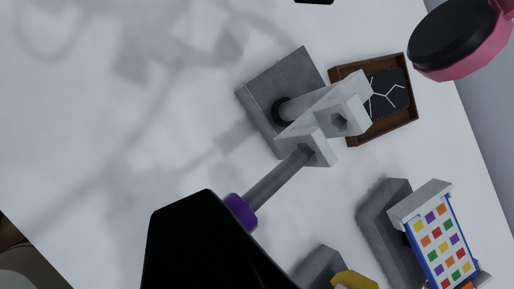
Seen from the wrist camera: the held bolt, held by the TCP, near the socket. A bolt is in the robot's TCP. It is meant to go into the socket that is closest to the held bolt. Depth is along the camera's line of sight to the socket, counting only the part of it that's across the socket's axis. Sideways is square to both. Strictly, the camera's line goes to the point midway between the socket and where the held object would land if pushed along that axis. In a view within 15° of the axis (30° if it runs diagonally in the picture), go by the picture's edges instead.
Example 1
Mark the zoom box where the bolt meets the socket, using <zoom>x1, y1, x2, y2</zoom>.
<zoom>260, 100, 360, 200</zoom>
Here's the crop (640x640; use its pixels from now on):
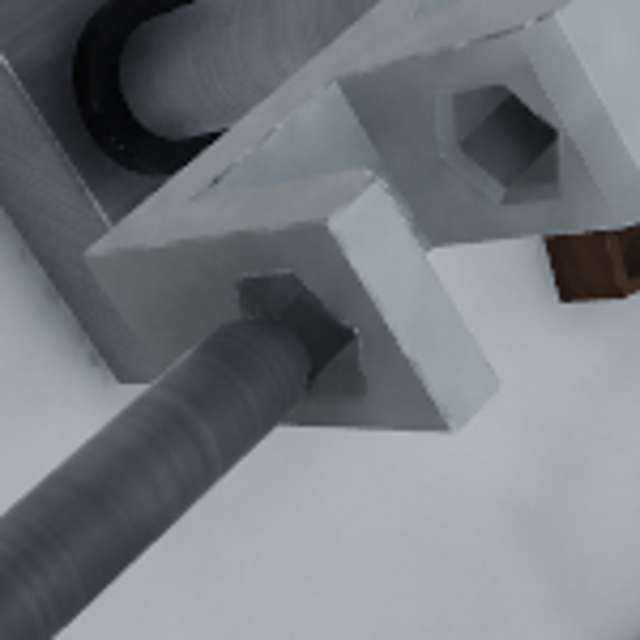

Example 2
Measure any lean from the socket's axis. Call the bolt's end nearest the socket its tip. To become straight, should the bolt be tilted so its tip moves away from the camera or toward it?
It should be tilted so its tip moves toward the camera.

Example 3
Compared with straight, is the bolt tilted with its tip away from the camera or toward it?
It's tilted with its tip away from the camera.
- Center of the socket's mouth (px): (298, 333)
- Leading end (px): (278, 346)
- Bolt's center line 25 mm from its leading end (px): (42, 561)
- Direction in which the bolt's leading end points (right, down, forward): [0.70, -0.53, 0.48]
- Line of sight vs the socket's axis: 59°
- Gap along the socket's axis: 2 mm
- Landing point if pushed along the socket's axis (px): (295, 331)
